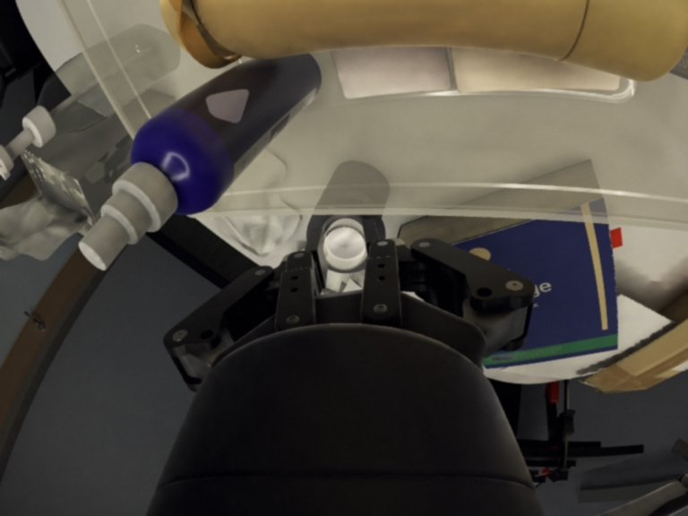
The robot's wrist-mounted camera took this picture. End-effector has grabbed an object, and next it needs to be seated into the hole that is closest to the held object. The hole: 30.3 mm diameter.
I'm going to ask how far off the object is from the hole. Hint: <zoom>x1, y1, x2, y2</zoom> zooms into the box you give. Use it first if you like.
<zoom>310, 200, 410, 300</zoom>
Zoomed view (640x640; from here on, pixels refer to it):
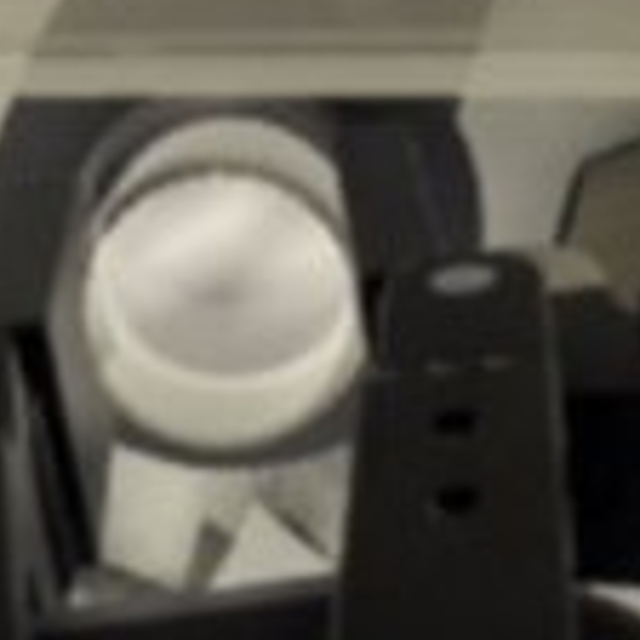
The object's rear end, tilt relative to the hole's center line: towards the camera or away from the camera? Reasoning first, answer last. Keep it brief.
If it were straight, the object would be seen about 17° from end-on
It's seen about 7° from end-on
Its rear end leans 17 - 7 = 10° towards the camera, so its leading end points away from the camera
=> Towards
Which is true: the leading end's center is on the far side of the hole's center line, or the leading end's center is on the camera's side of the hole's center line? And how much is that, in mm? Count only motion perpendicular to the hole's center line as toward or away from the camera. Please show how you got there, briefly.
Leading end at (231, 249), hole at (230, 238)
Gap along the axis ≈ 4.6 mm
Pushed straight in, it lands at (230, 236)
Its miss has a component of 2.5 px towards the camera
Scale that way ≈ 9.28 px/mm
Offset = 2.5 / 9.28 = 0.3 mm
=> Camera's side, 0.3 mm
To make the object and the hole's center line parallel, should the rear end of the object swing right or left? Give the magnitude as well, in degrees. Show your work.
Leading end at (231, 249)
30 mm back along its center line: (222, 291)
If it were straight, that would be at (233, 352)
The difference has a component of 9.7 px left
At about 11.53 px/mm, that's 9.7 / 11.53 = 0.8 mm
Its rear end leans asin(0.8 / 30) = 2° that way, so its leading end points right
=> Right, 2°
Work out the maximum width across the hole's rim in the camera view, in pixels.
293 px
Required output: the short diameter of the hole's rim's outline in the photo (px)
278 px
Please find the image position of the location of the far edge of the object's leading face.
(233, 378)
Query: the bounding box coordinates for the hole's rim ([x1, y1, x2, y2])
[84, 96, 376, 375]
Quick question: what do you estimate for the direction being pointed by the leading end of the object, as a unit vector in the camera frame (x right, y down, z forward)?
[0.03, -0.18, 0.98]
